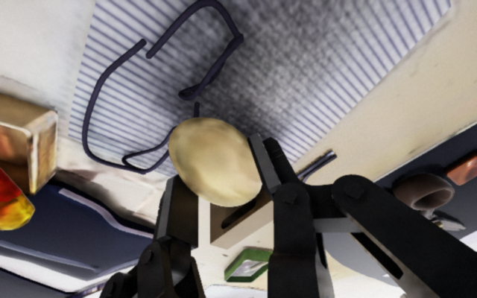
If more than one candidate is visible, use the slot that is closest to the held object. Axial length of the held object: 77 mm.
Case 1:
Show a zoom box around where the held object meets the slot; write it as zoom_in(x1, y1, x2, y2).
zoom_in(110, 38, 370, 298)
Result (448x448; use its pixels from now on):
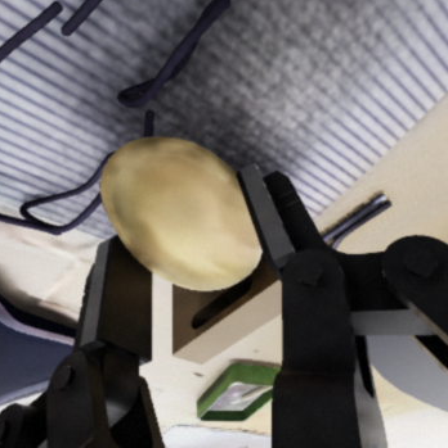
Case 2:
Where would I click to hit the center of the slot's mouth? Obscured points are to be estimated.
[220, 303]
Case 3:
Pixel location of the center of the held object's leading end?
[230, 283]
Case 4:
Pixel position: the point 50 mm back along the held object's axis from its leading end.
[176, 207]
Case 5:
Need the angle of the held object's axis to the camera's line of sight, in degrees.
36°
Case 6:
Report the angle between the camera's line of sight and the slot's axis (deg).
52°
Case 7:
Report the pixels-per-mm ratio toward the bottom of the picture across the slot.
2.4
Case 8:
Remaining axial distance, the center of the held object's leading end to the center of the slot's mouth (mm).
2 mm
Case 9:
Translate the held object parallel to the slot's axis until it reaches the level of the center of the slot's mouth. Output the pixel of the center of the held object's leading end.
[234, 285]
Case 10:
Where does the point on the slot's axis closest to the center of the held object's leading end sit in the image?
[215, 302]
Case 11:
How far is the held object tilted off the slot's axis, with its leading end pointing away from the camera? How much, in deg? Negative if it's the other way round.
+20
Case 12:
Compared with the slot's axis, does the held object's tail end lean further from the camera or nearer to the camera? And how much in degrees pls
Nearer, 20°
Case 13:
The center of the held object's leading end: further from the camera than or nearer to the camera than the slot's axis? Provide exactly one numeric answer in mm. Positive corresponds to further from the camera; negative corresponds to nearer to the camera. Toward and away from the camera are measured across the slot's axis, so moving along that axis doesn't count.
-4
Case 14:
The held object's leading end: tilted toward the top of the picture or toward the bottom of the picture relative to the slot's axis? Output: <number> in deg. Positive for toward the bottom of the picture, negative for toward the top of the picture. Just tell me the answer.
+16
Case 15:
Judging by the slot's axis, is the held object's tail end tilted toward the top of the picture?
Yes
